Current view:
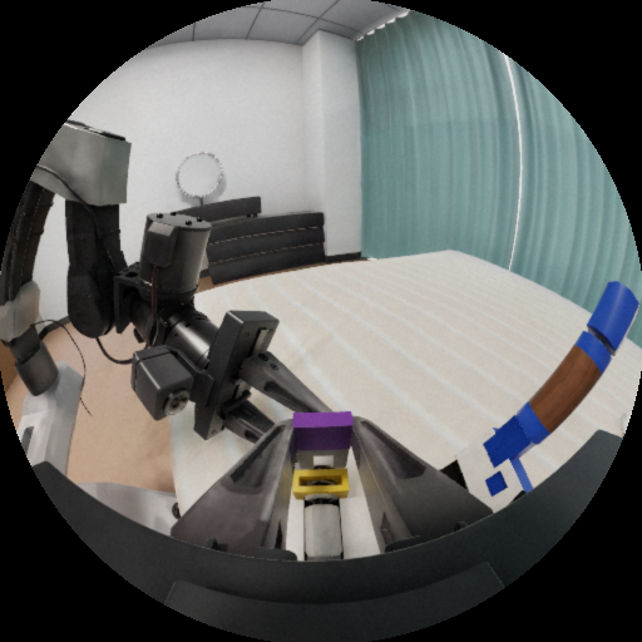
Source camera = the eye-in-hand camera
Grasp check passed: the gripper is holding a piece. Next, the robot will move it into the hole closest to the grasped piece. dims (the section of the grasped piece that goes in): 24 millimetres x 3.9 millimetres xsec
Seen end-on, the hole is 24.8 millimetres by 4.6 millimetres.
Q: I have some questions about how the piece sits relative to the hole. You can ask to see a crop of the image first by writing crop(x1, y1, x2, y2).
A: crop(270, 400, 400, 530)
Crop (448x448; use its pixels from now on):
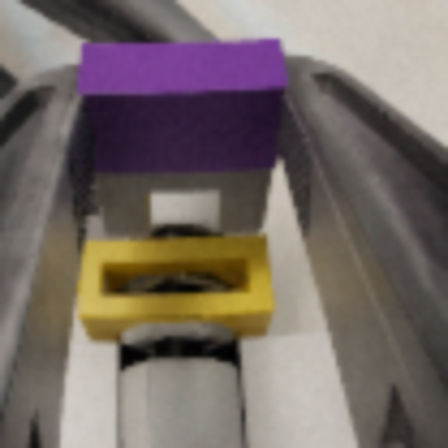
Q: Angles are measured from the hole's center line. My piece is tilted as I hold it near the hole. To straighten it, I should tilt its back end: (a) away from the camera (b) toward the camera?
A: b
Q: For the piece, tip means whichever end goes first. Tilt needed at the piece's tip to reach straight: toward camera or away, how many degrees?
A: Away, 5.8°
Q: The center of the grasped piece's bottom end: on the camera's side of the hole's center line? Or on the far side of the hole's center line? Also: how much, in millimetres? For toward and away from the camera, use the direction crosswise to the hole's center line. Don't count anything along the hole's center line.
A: 3 mm to the far side
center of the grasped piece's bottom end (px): (183, 232)
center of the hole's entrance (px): (175, 278)
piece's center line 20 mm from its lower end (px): (183, 167)
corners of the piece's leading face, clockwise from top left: (110, 226), (255, 221), (257, 236), (110, 240)
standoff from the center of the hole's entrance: 14 mm
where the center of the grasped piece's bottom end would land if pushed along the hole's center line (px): (184, 260)
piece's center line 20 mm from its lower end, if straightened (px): (181, 180)
